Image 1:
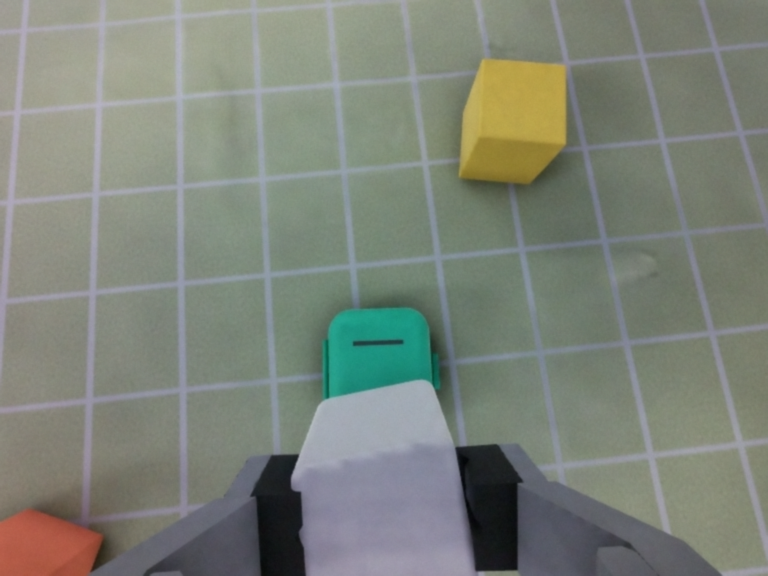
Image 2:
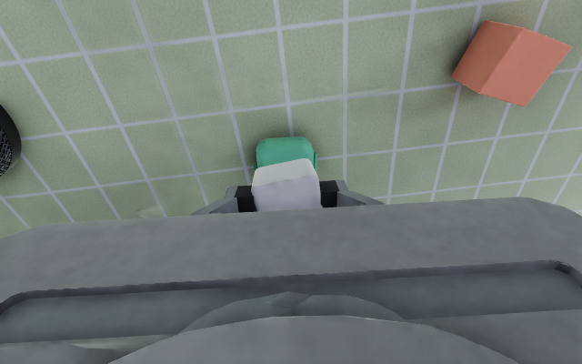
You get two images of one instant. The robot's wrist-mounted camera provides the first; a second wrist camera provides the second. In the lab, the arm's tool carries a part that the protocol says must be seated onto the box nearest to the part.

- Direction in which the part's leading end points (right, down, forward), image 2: [-0.03, -0.43, 0.90]
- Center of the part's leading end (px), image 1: (383, 444)
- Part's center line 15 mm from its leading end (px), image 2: (287, 198)
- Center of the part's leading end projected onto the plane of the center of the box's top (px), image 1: (383, 420)
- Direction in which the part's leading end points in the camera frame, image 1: [-0.04, -0.03, 1.00]
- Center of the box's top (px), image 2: (286, 177)
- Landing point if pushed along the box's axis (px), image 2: (284, 158)
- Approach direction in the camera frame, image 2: [-0.06, -0.59, 0.80]
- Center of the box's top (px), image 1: (379, 376)

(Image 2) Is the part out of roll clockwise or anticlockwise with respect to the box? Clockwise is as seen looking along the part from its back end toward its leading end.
Anticlockwise

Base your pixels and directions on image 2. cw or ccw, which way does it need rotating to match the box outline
cw

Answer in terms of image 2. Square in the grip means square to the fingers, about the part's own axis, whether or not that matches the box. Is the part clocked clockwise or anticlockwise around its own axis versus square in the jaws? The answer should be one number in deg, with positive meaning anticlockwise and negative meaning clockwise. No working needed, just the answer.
+9
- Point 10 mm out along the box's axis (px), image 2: (287, 185)

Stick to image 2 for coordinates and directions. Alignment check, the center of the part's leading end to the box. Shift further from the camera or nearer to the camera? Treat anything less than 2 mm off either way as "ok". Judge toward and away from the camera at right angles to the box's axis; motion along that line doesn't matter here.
Further

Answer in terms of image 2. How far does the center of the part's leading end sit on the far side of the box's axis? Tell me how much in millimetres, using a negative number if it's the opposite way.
-16
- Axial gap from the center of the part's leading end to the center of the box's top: 32 mm

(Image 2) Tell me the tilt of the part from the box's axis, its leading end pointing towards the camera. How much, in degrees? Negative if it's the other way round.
-11
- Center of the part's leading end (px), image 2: (287, 186)
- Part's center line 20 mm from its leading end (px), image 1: (386, 487)
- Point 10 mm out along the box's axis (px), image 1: (379, 378)

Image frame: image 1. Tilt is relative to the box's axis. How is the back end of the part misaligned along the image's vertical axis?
Tilted down

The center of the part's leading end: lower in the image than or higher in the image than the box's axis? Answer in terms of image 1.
Lower
